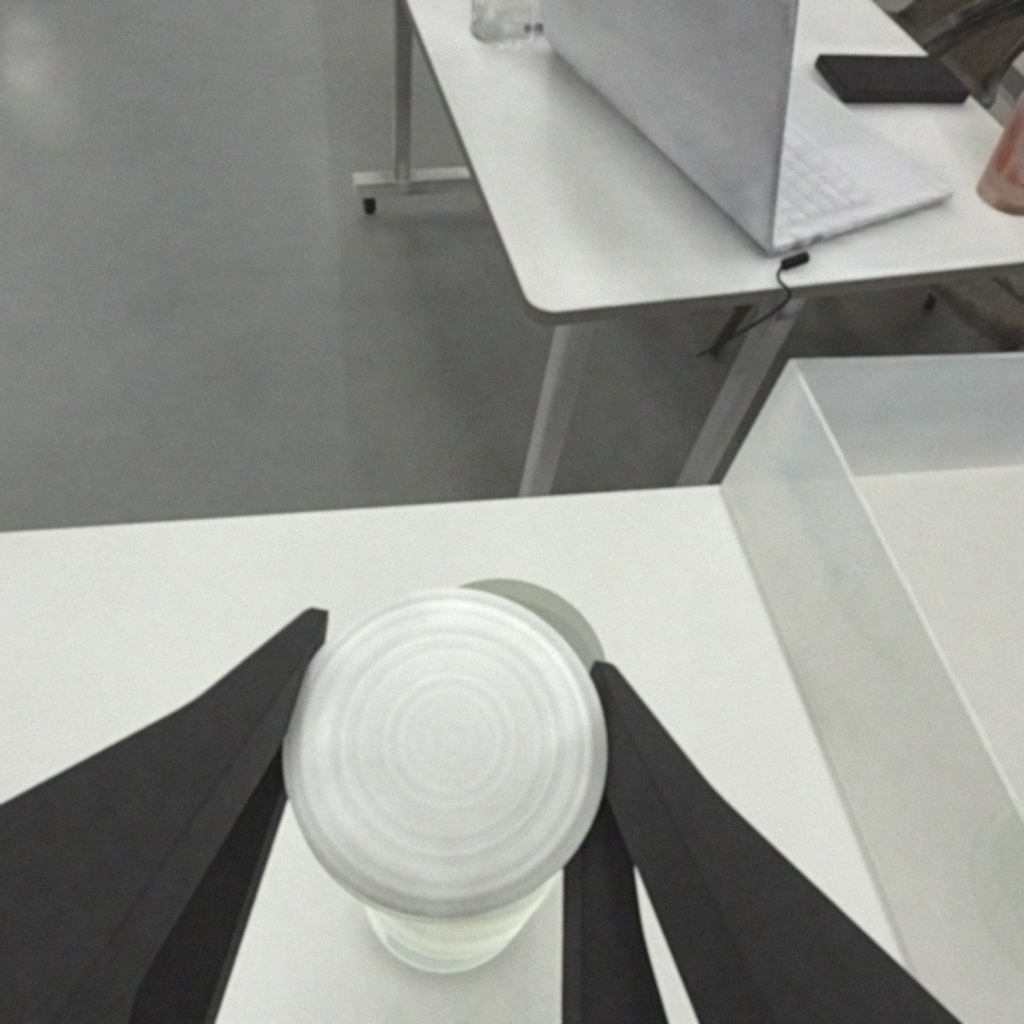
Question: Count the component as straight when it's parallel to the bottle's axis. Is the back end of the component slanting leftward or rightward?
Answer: It slants rightward.
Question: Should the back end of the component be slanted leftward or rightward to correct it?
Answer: It should be slanted leftward.
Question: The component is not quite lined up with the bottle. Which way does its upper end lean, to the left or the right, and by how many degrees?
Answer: To the right, 3°
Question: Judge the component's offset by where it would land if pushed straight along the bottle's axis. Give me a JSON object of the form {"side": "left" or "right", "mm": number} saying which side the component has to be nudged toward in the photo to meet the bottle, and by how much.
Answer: {"side": "right", "mm": 6.2}
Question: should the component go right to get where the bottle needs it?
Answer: yes
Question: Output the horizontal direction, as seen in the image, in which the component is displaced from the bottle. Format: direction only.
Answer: left
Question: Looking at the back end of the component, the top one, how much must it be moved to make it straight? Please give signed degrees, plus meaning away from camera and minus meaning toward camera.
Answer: +8°
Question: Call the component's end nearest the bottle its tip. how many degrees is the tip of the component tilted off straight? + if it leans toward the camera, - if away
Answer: -8°
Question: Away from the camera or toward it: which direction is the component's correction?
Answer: Away from the camera.
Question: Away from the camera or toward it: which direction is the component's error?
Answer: Toward the camera.
